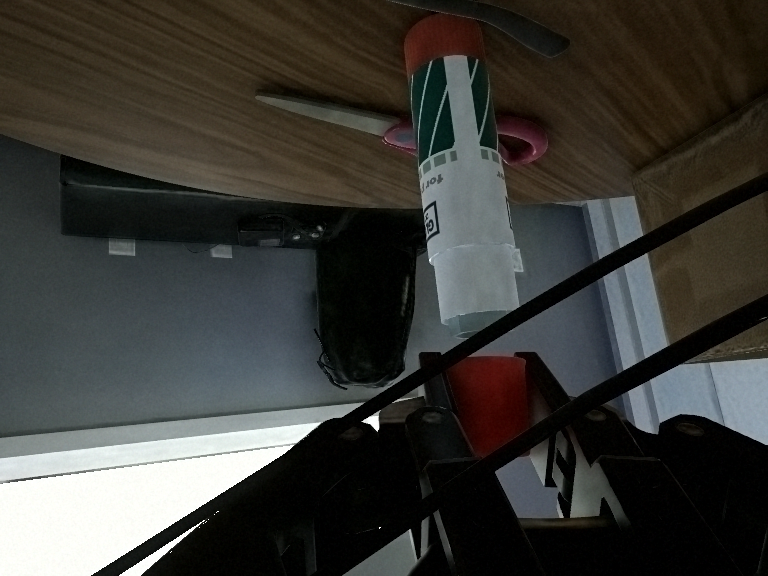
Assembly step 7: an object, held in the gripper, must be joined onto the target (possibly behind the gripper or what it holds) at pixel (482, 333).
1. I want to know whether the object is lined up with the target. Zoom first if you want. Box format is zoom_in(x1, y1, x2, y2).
zoom_in(380, 320, 560, 500)
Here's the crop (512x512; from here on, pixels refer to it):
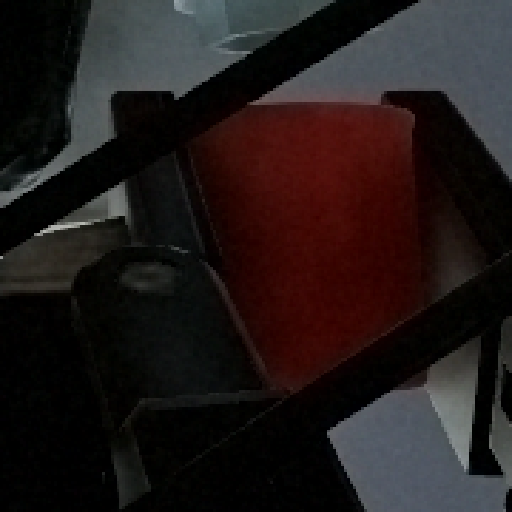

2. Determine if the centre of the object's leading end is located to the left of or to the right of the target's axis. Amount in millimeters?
1.8 mm left

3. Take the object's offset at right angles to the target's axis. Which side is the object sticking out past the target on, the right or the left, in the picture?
left

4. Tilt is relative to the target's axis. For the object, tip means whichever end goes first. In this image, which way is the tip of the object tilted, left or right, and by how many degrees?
Right, 4 degrees

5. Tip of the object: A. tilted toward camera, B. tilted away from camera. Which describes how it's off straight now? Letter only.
B

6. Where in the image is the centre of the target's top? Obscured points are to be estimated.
(291, 38)

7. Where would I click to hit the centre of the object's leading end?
(284, 119)

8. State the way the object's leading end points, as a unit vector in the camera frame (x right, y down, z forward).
[-0.01, -0.97, 0.26]

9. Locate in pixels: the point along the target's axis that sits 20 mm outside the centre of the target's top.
(317, 233)
